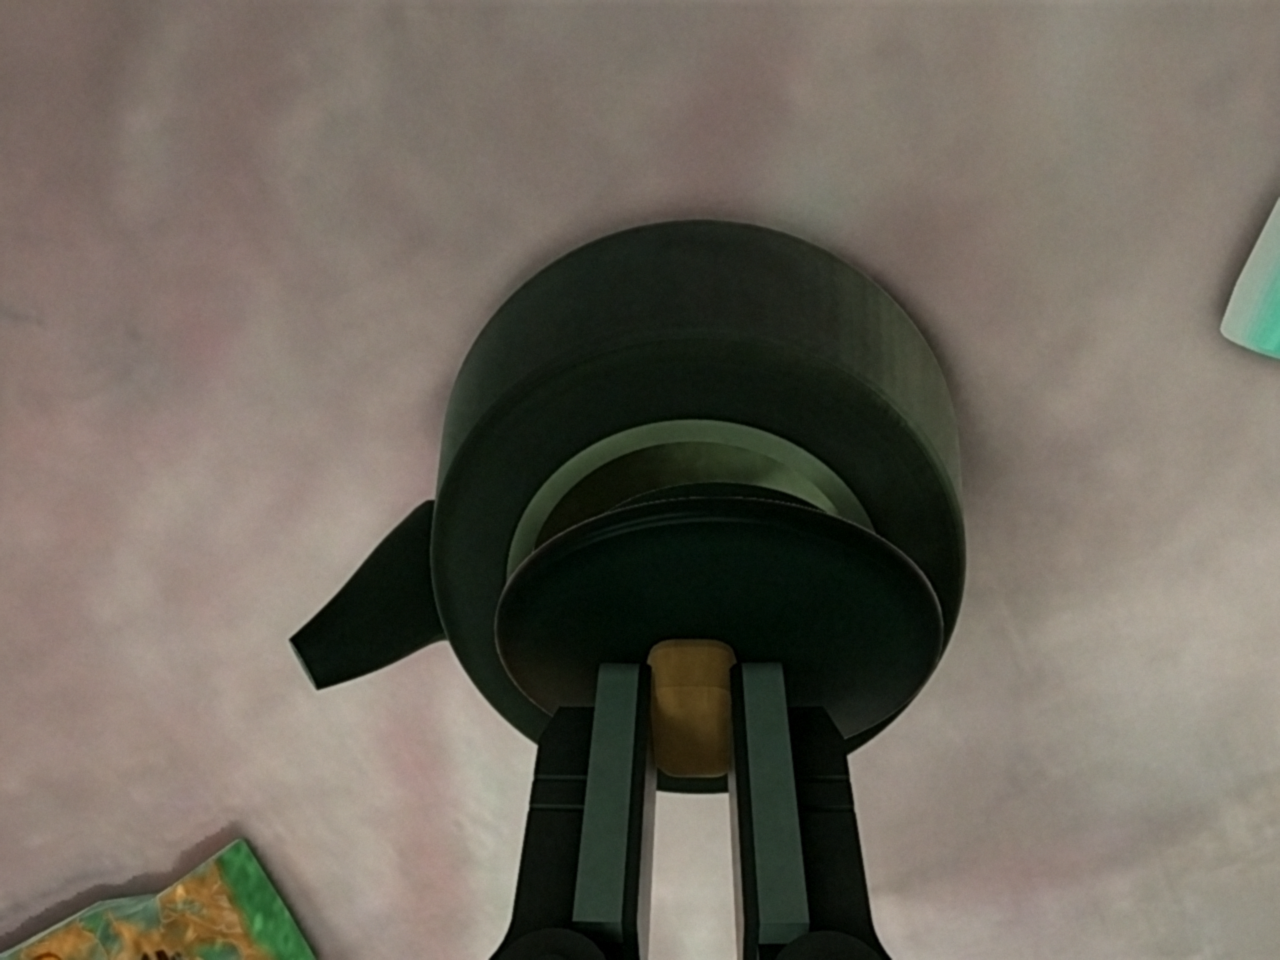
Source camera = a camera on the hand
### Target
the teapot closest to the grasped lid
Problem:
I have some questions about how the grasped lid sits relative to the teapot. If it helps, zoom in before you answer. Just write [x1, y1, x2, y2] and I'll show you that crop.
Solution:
[350, 220, 1090, 960]
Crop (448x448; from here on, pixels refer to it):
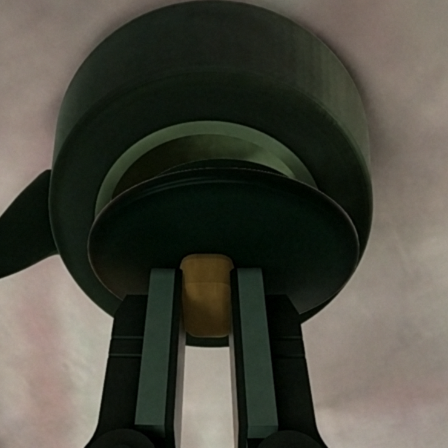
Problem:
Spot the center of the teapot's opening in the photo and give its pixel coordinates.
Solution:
(208, 227)
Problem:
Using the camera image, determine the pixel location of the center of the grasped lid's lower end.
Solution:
(221, 216)
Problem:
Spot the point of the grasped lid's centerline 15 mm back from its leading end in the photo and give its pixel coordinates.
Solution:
(221, 270)
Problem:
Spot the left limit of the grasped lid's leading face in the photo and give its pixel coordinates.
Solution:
(133, 215)
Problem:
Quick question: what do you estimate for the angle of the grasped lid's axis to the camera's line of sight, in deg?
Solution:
53
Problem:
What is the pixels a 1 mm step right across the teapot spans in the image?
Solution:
3.9
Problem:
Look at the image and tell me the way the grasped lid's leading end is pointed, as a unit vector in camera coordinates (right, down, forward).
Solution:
[0.04, -0.75, 0.66]
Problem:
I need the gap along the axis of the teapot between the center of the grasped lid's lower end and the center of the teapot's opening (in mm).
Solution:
11.4
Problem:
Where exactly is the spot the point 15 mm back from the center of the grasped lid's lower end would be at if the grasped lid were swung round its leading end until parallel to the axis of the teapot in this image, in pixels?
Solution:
(221, 250)
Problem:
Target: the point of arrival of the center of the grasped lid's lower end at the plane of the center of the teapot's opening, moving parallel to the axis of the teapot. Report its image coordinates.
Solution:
(221, 193)
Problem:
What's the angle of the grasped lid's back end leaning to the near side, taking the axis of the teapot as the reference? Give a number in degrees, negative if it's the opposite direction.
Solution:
-24
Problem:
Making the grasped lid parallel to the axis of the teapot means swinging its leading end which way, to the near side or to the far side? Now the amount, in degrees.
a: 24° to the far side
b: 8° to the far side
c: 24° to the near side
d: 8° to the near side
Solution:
a
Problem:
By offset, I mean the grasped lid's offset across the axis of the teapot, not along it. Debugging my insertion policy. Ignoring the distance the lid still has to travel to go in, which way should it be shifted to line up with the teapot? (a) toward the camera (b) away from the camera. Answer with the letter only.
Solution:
b
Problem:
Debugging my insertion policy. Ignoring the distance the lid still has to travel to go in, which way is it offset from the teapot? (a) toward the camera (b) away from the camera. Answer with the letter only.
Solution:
a
